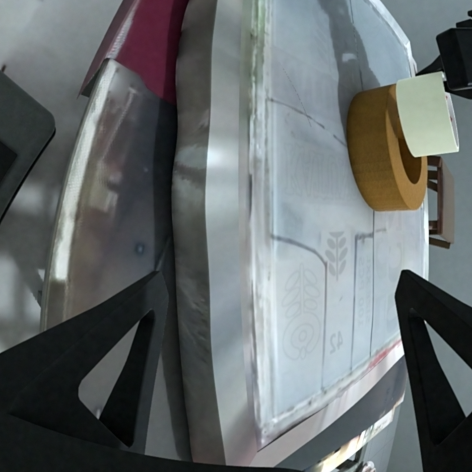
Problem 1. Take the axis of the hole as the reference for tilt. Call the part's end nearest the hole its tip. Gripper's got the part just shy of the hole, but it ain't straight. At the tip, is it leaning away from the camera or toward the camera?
Toward
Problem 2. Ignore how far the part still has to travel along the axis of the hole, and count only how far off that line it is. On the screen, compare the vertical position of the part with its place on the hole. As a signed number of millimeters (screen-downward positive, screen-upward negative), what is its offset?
-31 mm
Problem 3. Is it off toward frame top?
Yes
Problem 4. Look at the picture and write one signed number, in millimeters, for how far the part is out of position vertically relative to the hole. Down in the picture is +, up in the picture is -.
-31 mm
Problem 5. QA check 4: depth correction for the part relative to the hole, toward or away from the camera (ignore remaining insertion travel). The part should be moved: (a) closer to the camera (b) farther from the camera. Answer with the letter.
b
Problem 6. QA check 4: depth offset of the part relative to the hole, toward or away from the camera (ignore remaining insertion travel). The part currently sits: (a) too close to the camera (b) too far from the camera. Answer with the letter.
a
